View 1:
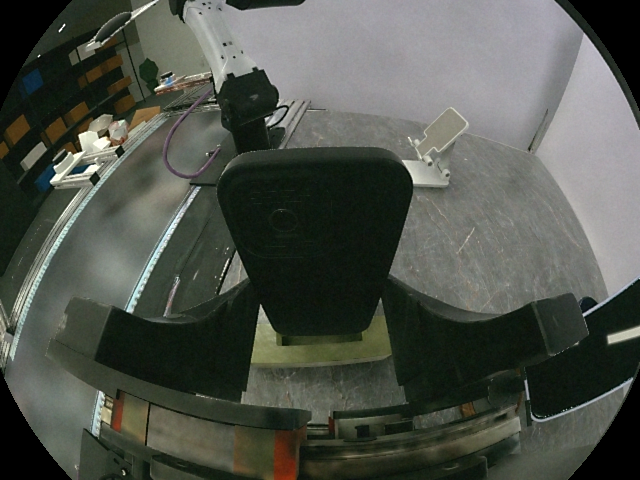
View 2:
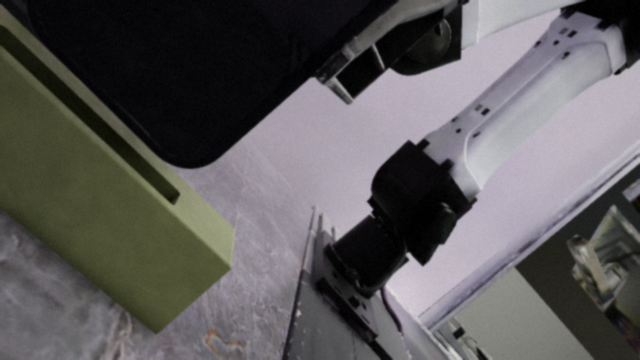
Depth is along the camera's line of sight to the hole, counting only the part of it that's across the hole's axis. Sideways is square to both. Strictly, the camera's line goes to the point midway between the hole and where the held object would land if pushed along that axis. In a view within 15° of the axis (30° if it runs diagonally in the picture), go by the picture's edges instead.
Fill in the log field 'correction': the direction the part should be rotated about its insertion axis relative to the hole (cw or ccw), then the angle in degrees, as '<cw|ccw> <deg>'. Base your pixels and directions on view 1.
ccw 2

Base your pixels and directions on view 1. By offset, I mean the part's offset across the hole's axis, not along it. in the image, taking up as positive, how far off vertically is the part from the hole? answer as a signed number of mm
+2.8 mm

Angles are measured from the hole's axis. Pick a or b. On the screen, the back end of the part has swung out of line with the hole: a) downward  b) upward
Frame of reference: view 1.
b

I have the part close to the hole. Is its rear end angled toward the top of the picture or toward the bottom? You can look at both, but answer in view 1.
Top

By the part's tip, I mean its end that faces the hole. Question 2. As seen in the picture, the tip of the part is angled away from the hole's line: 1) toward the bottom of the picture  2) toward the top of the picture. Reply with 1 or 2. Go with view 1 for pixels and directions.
1
